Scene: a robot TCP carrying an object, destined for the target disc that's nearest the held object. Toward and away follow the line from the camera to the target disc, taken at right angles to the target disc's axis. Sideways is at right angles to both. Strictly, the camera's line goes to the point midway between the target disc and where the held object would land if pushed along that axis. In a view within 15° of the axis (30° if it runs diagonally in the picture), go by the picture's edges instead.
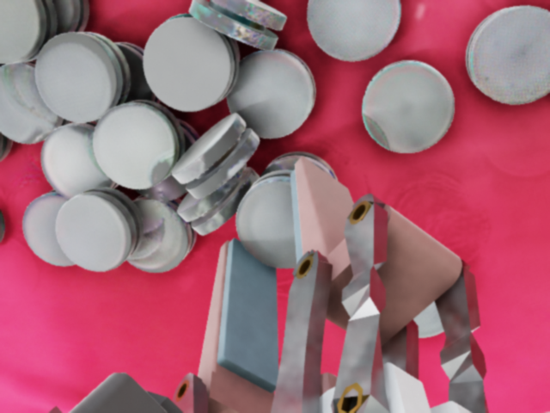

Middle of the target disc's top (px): [295, 199]
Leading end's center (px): [288, 212]
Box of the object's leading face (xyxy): [244, 169, 333, 254]
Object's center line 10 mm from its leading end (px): [283, 223]
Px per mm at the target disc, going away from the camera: 2.4
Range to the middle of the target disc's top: 23.3 cm
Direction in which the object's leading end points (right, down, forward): [0.18, -0.35, 0.92]
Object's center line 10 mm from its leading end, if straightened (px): [283, 221]
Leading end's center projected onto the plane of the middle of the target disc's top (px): [295, 198]
